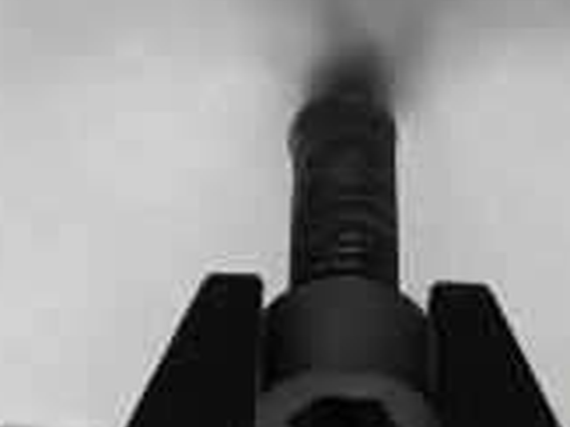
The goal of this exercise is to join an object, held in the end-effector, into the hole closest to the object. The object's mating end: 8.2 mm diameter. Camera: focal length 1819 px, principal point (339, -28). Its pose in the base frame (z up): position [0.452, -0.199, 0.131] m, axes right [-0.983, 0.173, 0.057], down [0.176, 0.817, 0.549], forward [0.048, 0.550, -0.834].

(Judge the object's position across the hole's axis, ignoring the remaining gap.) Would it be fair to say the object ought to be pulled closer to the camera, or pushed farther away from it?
pushed
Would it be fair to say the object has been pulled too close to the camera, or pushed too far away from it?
pulled
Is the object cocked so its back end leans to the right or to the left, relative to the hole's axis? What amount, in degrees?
left, 4°
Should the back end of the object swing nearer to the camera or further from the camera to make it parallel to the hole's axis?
nearer
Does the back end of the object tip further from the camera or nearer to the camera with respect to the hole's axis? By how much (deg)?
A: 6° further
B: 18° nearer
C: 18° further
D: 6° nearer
A
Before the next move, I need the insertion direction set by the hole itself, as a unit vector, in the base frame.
[0.00, 0.00, -1.00]
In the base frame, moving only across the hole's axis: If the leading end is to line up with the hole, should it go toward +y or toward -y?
+y
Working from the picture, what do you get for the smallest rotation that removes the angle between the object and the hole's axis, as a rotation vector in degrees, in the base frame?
[5, -5, 0]
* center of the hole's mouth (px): (343, 138)
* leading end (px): (345, 133)
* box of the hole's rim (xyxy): [288, 94, 397, 180]
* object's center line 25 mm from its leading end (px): (343, 386)
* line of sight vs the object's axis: 45°
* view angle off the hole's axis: 39°
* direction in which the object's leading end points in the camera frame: [0.01, -0.64, 0.77]
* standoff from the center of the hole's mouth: 1.8 mm
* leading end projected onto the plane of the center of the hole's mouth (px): (343, 119)
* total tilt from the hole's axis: 7°
